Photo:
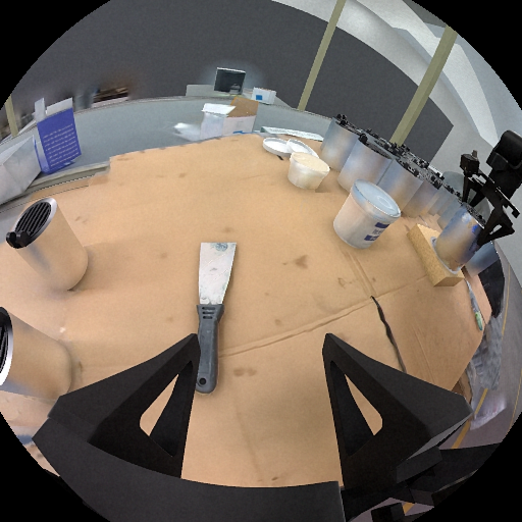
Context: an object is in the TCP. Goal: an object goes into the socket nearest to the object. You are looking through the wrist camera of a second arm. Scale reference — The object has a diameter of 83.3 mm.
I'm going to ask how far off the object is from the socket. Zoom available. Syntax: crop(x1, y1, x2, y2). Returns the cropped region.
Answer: crop(380, 200, 500, 320)
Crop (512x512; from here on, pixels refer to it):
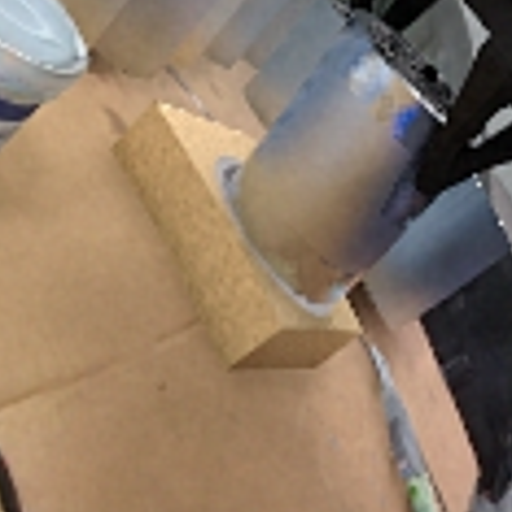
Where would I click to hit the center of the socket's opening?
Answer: (277, 232)
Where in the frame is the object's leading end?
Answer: (288, 235)
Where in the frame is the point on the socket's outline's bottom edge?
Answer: (322, 300)
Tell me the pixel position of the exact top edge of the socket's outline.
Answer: (229, 166)
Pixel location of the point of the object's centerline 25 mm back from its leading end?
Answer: (318, 201)
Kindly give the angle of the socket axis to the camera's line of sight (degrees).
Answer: 72
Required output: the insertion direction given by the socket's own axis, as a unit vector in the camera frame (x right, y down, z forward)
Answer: [-0.23, 0.57, 0.79]
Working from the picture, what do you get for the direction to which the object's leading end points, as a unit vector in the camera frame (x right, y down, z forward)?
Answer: [-0.09, 0.62, 0.78]
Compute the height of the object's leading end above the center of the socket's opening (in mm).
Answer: 7
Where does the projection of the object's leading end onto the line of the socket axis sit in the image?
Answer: (286, 223)
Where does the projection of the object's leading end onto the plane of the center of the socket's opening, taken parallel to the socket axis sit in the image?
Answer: (278, 244)
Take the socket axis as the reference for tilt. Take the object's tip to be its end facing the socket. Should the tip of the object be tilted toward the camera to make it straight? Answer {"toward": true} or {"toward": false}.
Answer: {"toward": true}
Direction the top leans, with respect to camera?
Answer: Toward the camera.
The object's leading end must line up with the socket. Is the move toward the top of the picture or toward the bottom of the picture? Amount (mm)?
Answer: Unclear from this view: somewhere between 11 mm up and 1 mm up. A closer look or another angle would help.
